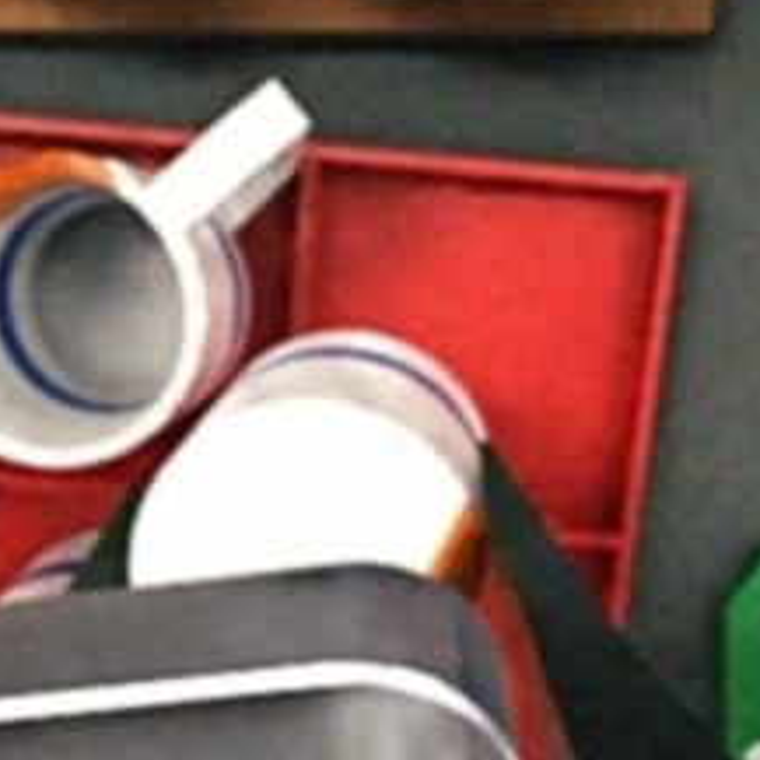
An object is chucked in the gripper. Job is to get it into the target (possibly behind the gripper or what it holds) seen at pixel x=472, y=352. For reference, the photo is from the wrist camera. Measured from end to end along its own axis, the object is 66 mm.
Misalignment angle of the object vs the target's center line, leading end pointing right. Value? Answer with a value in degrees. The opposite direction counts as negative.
0
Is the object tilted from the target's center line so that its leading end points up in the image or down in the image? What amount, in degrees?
down, 1°
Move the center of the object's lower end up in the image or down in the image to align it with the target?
up
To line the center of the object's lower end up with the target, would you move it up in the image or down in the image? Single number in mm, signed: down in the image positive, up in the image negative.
-17.8
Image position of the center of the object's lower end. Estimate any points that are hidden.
[346, 476]
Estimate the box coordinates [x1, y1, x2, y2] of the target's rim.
[287, 157, 671, 537]
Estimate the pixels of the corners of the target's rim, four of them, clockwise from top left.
[314, 157], [671, 190], [622, 537], [287, 503]
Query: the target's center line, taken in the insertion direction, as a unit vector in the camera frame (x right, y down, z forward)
[0.05, -0.21, 0.98]
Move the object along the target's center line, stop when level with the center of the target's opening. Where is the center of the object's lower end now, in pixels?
[363, 432]
